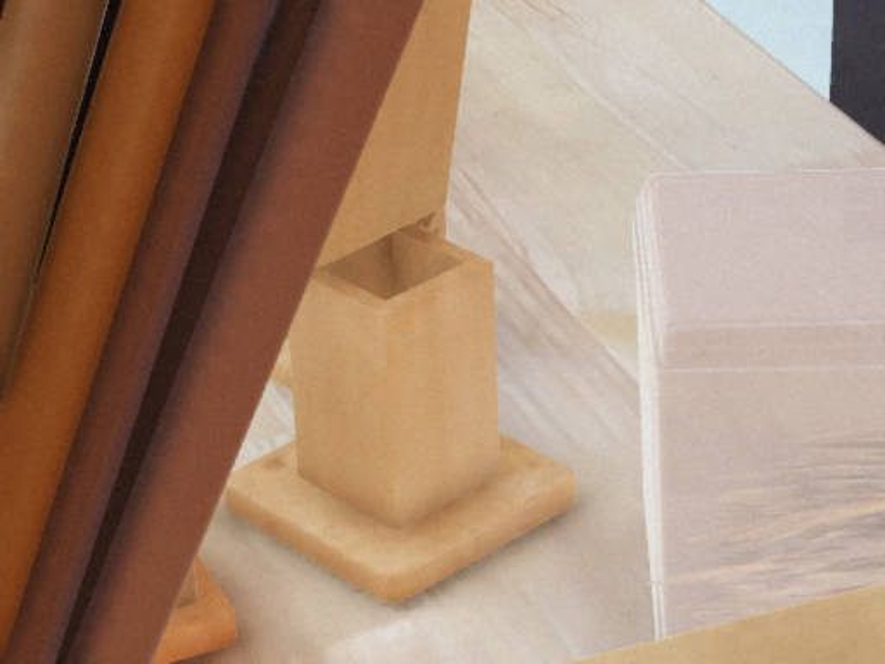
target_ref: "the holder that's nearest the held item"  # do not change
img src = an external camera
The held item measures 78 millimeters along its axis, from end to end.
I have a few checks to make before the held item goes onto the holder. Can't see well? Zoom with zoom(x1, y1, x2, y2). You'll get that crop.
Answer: zoom(130, 10, 650, 530)
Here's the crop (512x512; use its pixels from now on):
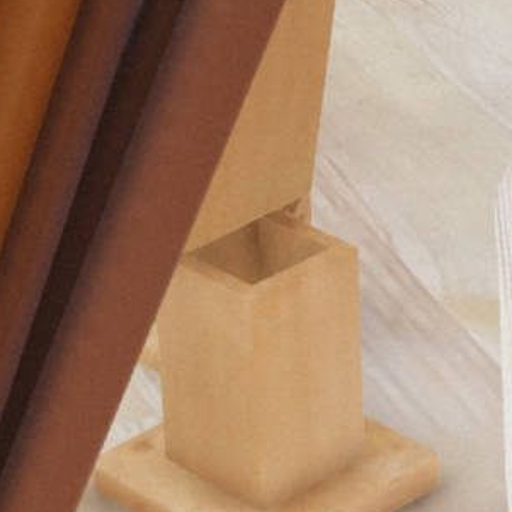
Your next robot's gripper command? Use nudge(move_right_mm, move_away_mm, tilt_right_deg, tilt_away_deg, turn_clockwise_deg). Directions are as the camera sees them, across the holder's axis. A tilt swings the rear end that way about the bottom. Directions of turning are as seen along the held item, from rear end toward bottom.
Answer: nudge(16.0, -14.2, -8, 0, 9)
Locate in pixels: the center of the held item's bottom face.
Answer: (174, 185)
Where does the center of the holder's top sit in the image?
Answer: (254, 248)
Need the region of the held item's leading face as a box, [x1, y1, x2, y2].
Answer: [31, 123, 315, 254]
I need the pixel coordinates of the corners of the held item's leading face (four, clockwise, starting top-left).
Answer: (31, 180), (162, 123), (315, 191), (187, 254)
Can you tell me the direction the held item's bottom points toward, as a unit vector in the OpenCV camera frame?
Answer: [-0.11, 0.87, 0.49]
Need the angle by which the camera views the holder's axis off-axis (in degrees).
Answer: 62
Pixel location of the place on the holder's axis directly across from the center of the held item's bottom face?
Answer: (253, 213)
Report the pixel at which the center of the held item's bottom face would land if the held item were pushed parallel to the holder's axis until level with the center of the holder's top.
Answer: (176, 220)
